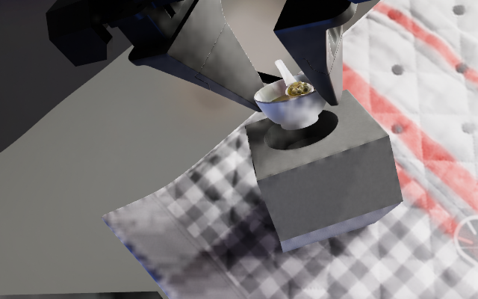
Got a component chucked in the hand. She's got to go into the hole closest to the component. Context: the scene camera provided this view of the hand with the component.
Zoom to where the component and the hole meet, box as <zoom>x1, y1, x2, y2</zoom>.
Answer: <zoom>220, 50, 370, 200</zoom>
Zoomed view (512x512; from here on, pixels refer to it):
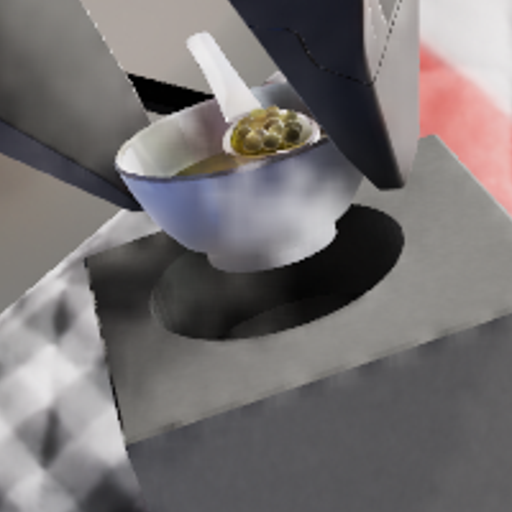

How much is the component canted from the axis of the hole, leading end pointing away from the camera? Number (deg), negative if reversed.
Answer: -4.9

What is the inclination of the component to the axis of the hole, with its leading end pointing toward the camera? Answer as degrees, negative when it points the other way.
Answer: 4.9

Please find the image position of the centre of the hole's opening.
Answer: [274, 268]

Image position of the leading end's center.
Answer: [272, 244]

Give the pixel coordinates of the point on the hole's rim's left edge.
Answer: [150, 307]

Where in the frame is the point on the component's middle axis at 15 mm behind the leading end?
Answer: [250, 157]

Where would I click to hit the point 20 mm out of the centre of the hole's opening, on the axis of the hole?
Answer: [238, 157]

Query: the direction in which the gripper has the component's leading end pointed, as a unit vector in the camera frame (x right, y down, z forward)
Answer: [0.28, 0.88, 0.38]

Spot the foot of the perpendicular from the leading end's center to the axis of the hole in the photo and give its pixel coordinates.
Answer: [268, 251]

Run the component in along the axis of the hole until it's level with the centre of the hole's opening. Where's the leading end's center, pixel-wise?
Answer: [277, 260]
